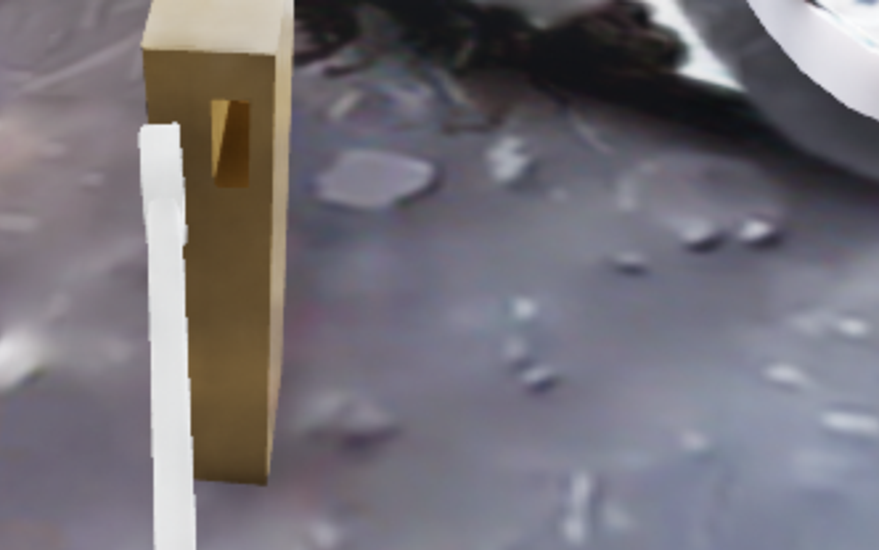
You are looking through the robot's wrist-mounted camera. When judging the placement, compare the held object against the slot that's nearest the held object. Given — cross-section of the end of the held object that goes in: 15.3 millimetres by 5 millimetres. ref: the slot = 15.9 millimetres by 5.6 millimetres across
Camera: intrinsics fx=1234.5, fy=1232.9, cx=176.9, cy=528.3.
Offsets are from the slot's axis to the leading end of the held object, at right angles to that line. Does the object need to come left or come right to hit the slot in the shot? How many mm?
Right, 9.5 mm
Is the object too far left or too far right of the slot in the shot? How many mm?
Left, 9.5 mm
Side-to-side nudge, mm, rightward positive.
9.5 mm
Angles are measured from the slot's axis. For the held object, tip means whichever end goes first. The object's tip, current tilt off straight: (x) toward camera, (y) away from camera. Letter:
y
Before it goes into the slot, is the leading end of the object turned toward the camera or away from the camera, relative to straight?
away
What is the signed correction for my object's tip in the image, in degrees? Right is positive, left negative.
10°
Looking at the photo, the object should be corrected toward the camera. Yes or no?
No
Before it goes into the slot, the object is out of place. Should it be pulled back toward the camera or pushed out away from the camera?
Pushed out
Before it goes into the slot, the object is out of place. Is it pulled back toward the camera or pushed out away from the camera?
Pulled back
